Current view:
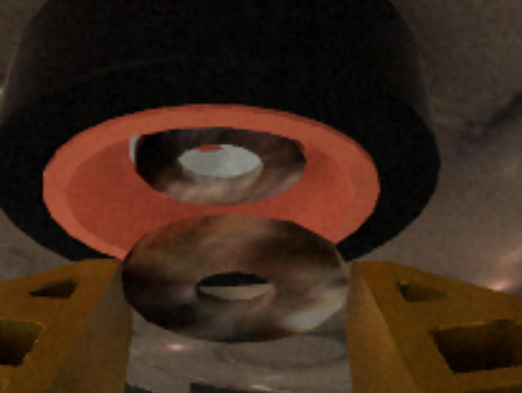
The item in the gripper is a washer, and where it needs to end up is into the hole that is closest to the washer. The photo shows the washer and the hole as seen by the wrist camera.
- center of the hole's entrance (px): [208, 208]
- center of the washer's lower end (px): [234, 279]
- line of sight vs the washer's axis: 57.6°
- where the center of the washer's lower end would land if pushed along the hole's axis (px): [235, 189]

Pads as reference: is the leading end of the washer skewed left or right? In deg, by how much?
Can't tell exactly from this view: somewhere between 12.0° left and 22.0° right. A closer look or another angle would help.

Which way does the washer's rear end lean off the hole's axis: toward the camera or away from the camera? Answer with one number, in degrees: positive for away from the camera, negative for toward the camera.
-10.7

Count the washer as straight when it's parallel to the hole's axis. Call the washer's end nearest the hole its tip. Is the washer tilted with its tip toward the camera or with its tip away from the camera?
It's tilted 10.7° with its tip away from the camera.

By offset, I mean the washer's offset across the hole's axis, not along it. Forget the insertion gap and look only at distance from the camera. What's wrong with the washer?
Too close to the camera.
